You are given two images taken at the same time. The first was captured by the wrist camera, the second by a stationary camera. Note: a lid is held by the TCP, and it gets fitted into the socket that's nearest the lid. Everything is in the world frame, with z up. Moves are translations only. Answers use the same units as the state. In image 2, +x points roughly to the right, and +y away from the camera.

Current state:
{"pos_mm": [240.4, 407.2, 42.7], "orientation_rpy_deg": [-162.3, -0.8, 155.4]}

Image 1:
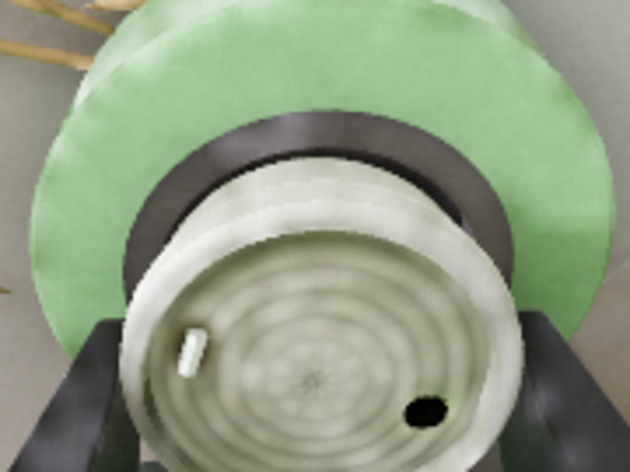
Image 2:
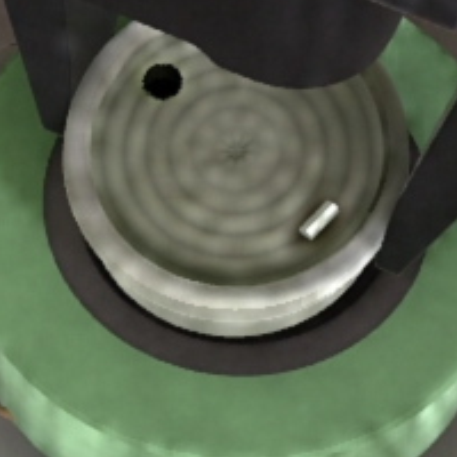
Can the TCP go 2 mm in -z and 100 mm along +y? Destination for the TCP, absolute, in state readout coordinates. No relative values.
[240.4, 507.2, 40.7]
